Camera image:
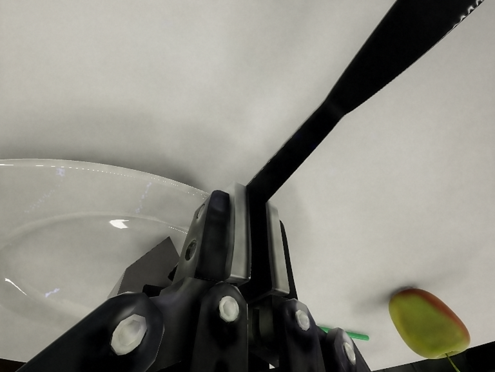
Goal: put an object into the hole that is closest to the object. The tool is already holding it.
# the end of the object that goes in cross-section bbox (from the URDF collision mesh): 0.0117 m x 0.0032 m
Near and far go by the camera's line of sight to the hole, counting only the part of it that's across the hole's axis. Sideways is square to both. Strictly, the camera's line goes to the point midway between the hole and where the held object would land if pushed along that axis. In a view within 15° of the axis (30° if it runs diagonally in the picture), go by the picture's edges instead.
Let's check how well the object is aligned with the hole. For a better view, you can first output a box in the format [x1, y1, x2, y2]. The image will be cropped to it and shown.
[120, 230, 230, 340]
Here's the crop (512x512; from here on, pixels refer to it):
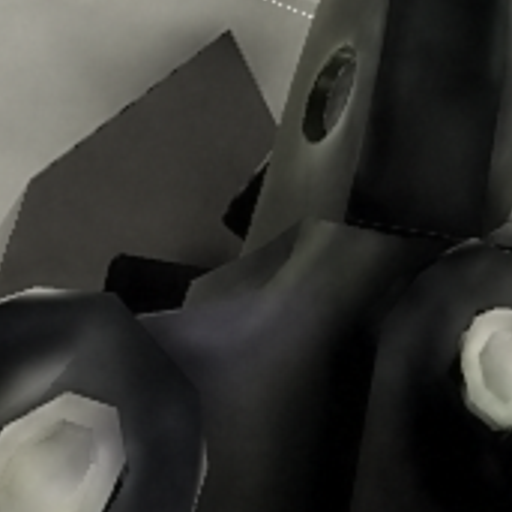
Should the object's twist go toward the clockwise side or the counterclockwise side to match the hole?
counterclockwise
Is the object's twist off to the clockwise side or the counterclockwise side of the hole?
clockwise
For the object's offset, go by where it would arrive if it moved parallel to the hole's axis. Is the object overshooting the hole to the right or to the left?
right
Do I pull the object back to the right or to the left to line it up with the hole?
left
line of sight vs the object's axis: 34°
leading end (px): (262, 236)
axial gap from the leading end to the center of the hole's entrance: 4.2 mm
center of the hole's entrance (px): (177, 299)
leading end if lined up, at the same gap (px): (193, 281)
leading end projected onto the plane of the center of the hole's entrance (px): (246, 253)
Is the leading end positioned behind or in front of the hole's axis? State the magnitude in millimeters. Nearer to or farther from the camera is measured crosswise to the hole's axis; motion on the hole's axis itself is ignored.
behind, 9.3 mm
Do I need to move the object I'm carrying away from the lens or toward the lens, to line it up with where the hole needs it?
I need to move it toward the lens.
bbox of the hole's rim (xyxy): [93, 252, 251, 345]
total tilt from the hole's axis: 1°
